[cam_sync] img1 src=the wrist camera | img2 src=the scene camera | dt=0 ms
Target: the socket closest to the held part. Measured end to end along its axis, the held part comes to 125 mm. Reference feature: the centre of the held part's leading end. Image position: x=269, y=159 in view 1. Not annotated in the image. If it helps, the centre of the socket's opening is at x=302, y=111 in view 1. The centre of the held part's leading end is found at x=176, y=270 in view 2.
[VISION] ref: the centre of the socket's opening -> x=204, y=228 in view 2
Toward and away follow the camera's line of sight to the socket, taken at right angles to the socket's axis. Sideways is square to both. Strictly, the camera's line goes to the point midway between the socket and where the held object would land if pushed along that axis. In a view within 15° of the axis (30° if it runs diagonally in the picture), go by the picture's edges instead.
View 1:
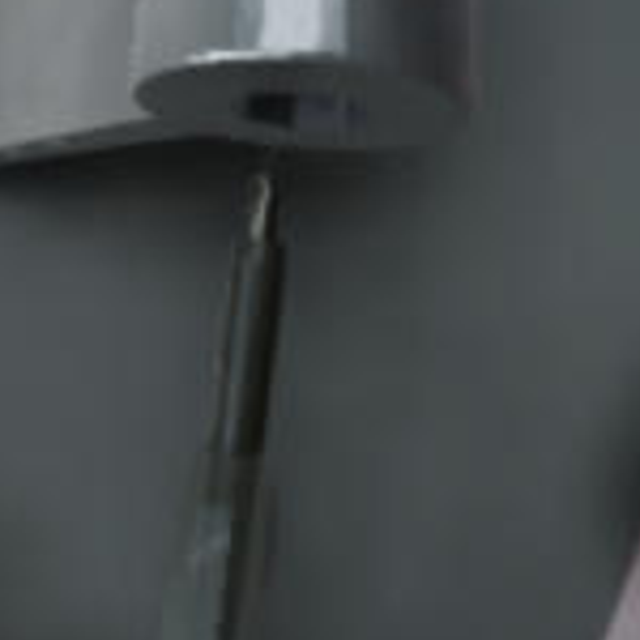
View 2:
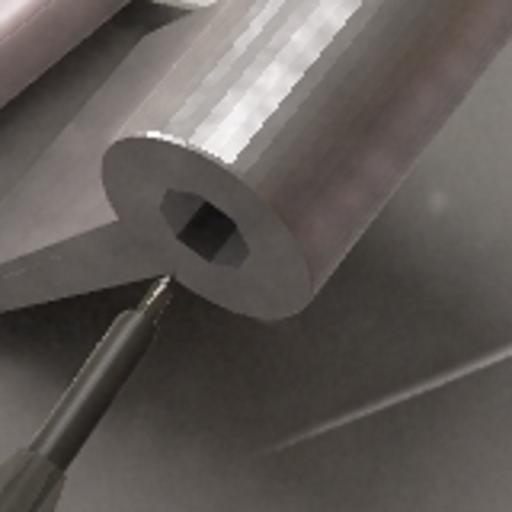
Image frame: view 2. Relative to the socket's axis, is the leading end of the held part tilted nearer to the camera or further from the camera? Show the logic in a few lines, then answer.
If it were straight, the held part would be seen about 63° from end-on
It's seen about 73° from end-on
Its back end leans 73 - 63 = 10° further from the camera, so its leading end points nearer to the camera
Answer: Nearer
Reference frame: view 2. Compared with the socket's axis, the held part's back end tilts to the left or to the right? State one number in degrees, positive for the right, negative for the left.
+4
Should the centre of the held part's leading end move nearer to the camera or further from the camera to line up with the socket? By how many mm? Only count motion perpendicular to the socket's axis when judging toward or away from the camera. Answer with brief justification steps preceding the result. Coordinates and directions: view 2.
View 2: leading end at x=176, y=270, socket at x=204, y=228
View 1: leading end at x=269, y=159, socket at x=302, y=111
Let g be the gap along the axis, d the offset away from view 2's camera, and s the offset to the right in view 2
s ≈ 0.6 mm
In view 2 it looks 6.1 mm out along the axis: 0.88 g + 0.47 d = 6.1
In view 1 it looks -2.9 mm across the axis (right is positive): -0.56 d + 0.83 s = -2.9
Solving: g = 3.7 mm, d = 6.1 mm
Answer: Nearer, 6.1 mm
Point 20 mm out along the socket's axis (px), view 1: x=287, y=326
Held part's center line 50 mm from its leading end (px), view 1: x=217, y=606
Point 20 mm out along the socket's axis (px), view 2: x=112, y=342
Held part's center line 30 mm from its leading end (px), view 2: x=43, y=464
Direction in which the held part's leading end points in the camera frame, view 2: [0.54, -0.77, 0.35]
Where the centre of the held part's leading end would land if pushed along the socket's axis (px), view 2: x=193, y=249
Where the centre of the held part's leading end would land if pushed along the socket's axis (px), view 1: x=271, y=123
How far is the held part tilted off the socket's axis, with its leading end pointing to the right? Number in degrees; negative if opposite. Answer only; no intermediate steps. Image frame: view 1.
+2
